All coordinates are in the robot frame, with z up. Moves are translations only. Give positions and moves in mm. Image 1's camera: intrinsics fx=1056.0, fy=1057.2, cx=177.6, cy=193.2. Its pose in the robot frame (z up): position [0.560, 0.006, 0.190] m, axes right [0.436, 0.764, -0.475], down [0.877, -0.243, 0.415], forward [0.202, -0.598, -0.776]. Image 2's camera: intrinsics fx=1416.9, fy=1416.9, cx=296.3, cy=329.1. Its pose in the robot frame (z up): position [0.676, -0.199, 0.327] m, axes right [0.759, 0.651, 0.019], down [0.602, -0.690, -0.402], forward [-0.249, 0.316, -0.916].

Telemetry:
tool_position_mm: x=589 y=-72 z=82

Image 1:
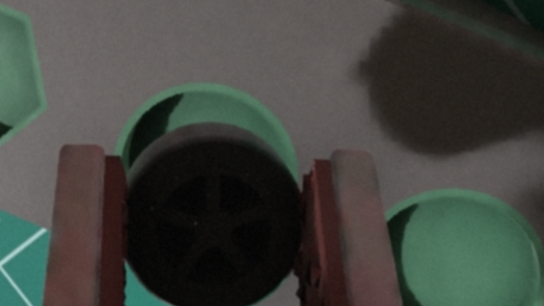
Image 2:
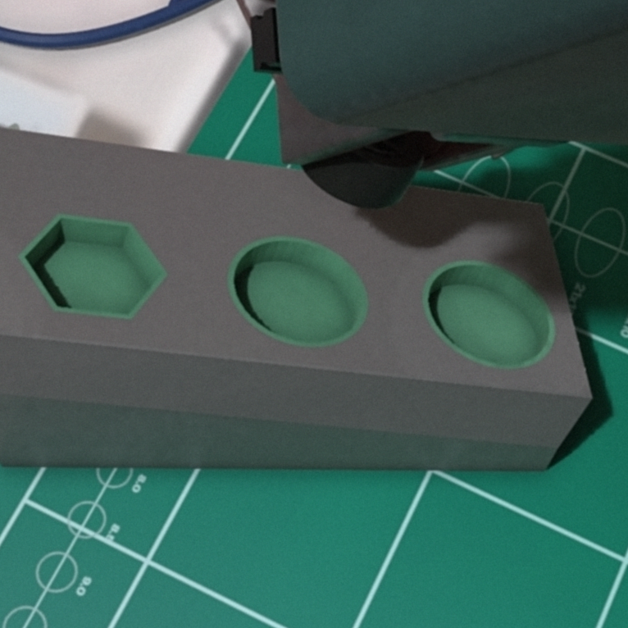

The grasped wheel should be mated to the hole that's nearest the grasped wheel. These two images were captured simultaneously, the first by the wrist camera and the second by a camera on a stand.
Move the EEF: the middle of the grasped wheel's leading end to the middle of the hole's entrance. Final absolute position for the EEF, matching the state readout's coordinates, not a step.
x=591 y=-89 z=56
